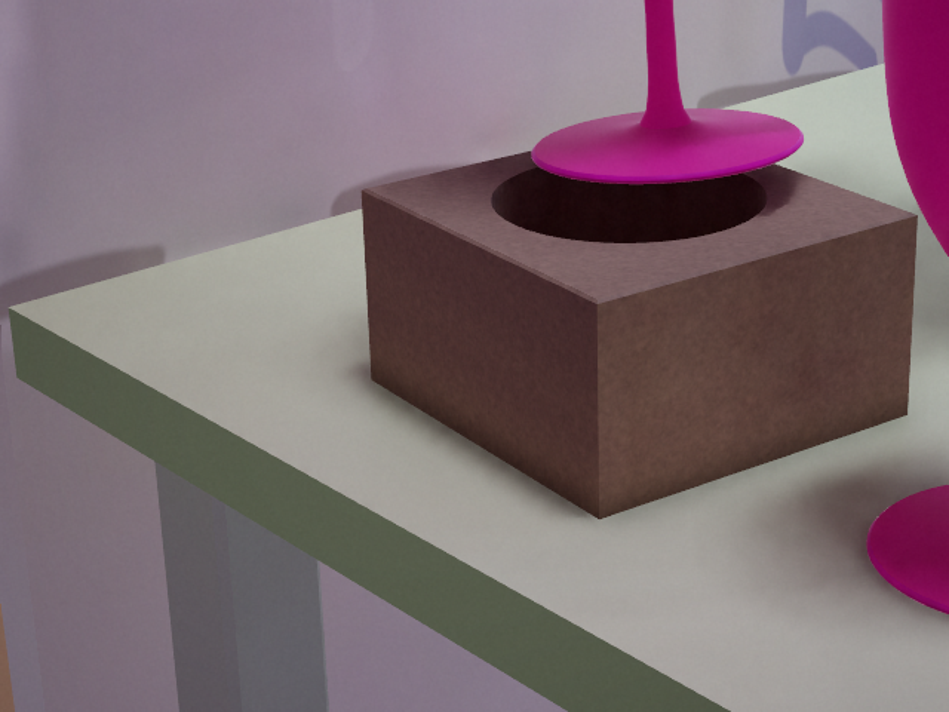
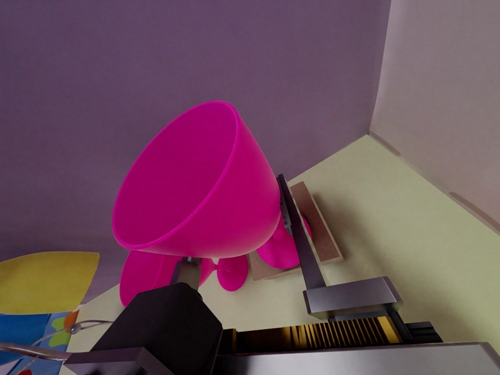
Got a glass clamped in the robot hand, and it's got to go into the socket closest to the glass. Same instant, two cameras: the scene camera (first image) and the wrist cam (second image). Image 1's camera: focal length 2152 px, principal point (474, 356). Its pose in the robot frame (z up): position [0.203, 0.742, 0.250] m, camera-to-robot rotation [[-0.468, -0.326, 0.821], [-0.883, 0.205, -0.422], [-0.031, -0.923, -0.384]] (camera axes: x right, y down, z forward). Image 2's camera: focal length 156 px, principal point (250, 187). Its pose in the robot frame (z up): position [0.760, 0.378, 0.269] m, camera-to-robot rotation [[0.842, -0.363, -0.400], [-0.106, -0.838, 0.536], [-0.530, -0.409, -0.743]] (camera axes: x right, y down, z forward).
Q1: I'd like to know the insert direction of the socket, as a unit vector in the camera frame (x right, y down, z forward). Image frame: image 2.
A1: [0.53, 0.41, 0.74]
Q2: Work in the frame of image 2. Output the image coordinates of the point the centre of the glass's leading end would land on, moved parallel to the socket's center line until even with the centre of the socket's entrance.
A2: (283, 237)
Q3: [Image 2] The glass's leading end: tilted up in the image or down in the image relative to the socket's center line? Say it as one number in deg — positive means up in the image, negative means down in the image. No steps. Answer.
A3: -4
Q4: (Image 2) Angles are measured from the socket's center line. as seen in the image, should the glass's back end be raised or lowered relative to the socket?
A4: it should be lowered.
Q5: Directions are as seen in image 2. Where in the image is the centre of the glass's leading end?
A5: (280, 236)
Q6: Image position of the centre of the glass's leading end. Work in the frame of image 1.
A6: (666, 148)
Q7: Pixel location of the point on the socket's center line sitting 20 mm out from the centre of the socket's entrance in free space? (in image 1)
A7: (628, 127)
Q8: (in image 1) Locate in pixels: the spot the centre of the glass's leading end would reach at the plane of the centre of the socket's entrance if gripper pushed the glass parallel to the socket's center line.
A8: (666, 188)
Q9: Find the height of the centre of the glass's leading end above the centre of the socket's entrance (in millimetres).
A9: 11.8 mm
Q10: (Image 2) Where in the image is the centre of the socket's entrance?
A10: (281, 228)
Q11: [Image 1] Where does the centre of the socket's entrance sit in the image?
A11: (628, 196)
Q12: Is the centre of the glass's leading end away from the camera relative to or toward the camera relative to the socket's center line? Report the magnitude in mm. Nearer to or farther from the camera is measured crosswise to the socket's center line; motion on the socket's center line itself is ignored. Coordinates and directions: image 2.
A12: toward, 8.6 mm
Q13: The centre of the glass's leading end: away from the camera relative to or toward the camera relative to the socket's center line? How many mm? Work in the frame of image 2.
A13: toward, 8.6 mm
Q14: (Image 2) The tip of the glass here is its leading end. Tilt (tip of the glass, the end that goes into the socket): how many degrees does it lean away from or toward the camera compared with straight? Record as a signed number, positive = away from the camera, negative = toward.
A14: 2°
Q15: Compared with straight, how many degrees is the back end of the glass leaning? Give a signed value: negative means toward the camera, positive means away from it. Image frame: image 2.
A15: -2°
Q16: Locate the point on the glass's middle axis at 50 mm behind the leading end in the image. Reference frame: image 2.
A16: (265, 225)
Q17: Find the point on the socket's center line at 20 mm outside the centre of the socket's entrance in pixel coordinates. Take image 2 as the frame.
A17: (275, 225)
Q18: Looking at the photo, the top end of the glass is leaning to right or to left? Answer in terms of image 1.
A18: left
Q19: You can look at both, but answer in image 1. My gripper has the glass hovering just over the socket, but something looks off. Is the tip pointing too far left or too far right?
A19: Too far right.
